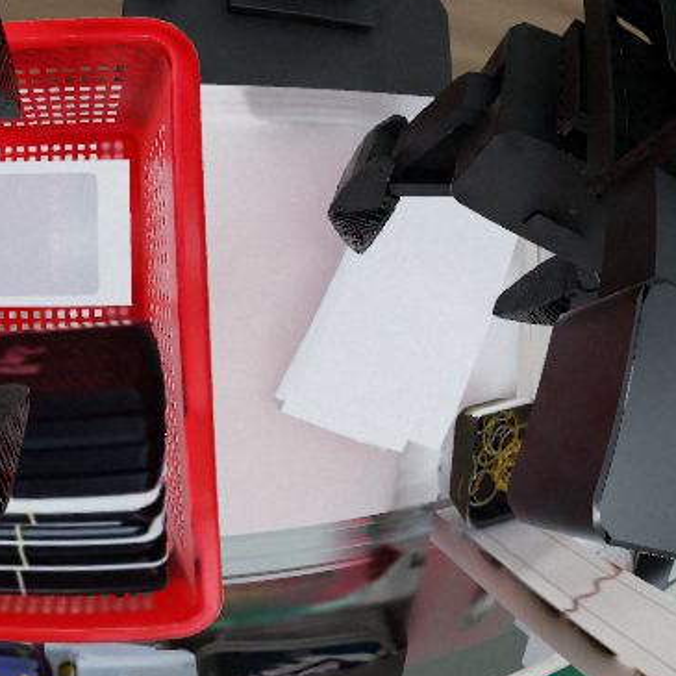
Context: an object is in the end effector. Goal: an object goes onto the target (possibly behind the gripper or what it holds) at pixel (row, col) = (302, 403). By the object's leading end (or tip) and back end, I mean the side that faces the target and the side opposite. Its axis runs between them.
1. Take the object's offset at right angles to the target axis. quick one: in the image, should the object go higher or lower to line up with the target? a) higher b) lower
b
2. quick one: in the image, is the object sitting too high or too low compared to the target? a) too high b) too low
a
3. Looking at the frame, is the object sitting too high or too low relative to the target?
Too high
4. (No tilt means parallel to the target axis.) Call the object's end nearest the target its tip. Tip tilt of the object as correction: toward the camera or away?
As correction, the tip should be tilted 12° toward the camera.
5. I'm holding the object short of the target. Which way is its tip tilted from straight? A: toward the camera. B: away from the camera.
B
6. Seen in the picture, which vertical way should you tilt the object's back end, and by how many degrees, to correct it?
Down, 8°
